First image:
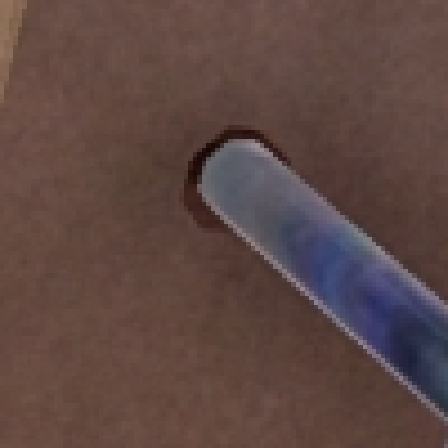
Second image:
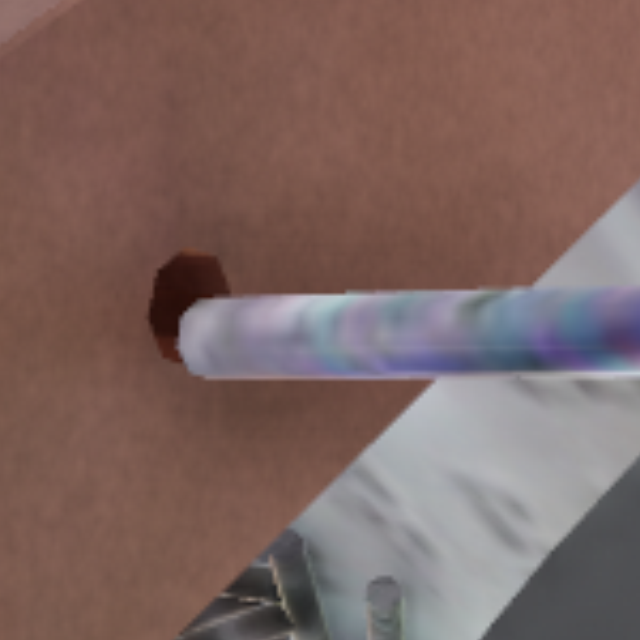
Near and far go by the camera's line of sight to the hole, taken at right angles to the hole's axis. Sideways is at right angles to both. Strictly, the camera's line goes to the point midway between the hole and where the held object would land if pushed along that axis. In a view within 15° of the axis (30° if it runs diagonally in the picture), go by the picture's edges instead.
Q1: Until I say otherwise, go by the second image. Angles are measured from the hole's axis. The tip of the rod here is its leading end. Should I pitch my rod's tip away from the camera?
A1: No.

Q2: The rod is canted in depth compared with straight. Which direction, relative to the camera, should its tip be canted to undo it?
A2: Toward the camera

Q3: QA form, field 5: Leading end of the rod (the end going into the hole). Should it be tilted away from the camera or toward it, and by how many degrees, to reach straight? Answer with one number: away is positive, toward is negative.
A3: -2°

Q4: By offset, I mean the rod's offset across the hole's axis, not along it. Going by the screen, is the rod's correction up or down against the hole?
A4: The correction is up on the screen.

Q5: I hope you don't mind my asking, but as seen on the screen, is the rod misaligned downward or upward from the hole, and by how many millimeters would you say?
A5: Downward, 2 mm

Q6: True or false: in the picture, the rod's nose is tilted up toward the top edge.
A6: False

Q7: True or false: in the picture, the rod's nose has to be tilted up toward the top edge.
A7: True

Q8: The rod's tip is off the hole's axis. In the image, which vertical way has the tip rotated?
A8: Down
